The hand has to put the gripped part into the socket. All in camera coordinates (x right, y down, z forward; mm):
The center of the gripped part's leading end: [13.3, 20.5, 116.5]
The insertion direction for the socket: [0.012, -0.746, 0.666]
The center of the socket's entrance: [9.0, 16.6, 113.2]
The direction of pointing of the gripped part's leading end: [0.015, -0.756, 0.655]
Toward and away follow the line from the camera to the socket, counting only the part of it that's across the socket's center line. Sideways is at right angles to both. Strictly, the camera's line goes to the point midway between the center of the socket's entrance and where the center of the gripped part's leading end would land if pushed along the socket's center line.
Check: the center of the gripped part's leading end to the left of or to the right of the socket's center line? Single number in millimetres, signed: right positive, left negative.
3.8

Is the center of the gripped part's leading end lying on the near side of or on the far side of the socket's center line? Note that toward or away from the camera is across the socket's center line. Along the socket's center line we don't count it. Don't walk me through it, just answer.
far side

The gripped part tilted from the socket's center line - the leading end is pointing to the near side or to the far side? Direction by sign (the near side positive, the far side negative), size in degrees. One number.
1
